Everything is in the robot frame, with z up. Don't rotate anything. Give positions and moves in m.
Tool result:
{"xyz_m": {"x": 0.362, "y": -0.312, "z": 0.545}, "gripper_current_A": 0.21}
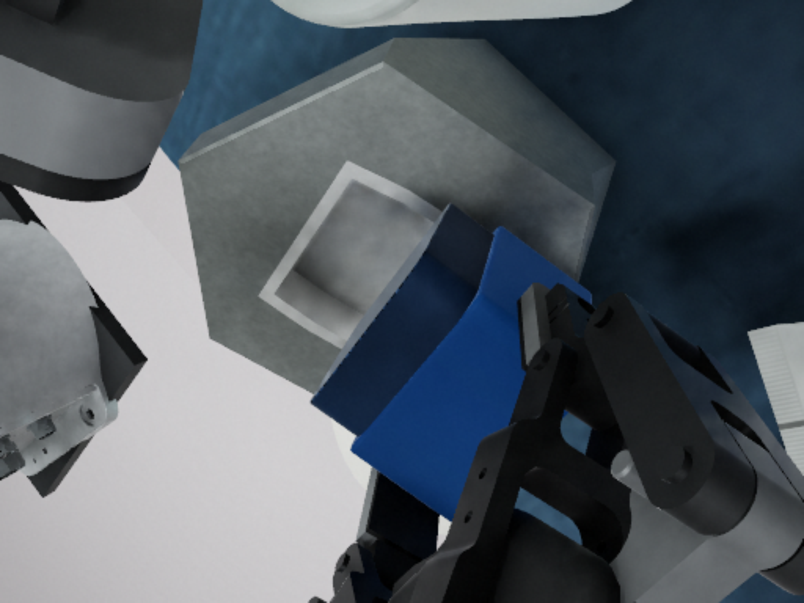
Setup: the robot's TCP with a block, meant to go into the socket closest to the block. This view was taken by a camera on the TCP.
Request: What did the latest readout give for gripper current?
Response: 0.21 A

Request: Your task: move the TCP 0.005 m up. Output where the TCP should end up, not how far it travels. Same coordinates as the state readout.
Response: {"x": 0.362, "y": -0.312, "z": 0.550}
